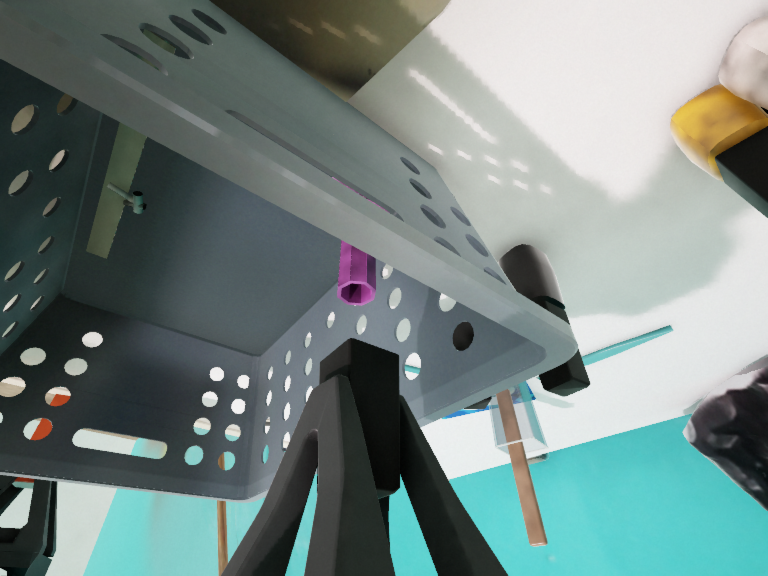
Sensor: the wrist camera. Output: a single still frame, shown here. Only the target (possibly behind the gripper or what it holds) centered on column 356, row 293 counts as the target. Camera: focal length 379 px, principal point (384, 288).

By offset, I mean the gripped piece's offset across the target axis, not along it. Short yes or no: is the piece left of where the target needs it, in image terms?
No
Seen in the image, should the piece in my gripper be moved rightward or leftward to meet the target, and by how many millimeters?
Leftward, 1.7 mm
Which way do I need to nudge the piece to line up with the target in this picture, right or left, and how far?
Left, 1.7 mm
